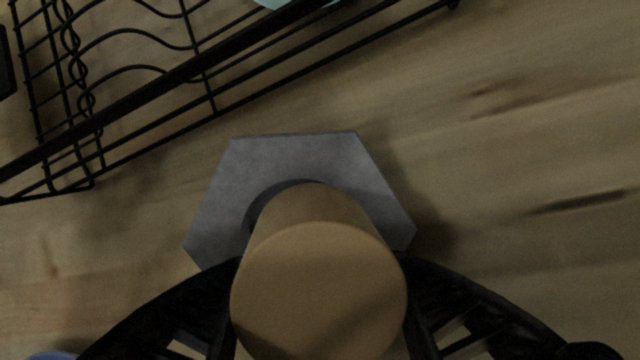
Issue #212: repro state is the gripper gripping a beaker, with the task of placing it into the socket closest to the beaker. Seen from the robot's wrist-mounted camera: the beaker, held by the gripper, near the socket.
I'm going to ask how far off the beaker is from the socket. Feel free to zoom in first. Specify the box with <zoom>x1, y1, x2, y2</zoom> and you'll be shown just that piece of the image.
<zoom>200, 110, 430, 340</zoom>
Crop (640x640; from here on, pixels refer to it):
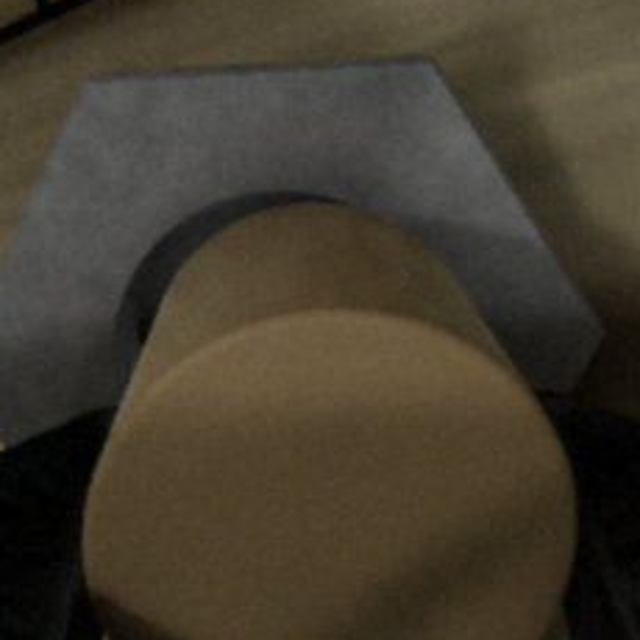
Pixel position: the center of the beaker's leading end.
(313, 357)
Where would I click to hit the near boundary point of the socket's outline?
(280, 190)
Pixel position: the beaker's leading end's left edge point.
(151, 360)
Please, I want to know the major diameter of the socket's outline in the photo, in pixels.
335 px
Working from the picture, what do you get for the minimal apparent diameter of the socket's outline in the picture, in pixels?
316 px
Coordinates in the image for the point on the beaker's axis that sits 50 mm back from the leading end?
(331, 515)
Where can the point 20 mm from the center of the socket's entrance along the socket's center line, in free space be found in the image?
(278, 400)
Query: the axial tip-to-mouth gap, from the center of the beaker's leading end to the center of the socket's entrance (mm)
3.1 mm
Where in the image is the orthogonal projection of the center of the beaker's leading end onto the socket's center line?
(280, 361)
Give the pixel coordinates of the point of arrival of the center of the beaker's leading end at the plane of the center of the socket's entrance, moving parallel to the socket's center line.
(313, 351)
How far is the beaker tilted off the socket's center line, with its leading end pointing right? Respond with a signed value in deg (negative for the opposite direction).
-1
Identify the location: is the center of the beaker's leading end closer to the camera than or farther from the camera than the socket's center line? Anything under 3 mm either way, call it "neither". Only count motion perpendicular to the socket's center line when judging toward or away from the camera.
neither
